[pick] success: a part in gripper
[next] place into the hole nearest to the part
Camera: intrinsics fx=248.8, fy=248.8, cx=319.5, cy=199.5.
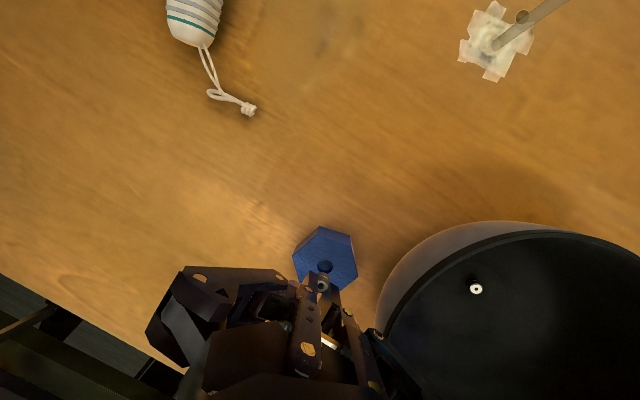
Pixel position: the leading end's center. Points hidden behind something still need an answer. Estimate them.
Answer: (322, 278)
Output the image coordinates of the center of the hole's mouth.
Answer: (324, 266)
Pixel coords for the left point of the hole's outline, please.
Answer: (317, 265)
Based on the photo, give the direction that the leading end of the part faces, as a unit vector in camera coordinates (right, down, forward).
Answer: [0.10, -0.22, 0.97]
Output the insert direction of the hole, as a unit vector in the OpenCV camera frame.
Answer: [0.09, -0.22, 0.97]
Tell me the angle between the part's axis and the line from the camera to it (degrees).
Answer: 31°
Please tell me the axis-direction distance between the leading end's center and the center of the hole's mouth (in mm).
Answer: 25.0 mm
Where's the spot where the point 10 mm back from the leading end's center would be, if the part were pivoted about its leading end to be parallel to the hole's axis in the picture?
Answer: (321, 286)
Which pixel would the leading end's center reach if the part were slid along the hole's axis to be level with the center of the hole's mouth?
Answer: (324, 263)
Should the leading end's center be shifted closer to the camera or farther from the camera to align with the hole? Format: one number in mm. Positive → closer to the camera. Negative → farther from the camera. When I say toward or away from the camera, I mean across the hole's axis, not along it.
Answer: -3.3
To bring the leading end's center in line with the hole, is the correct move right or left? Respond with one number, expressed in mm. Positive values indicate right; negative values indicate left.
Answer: 0.7
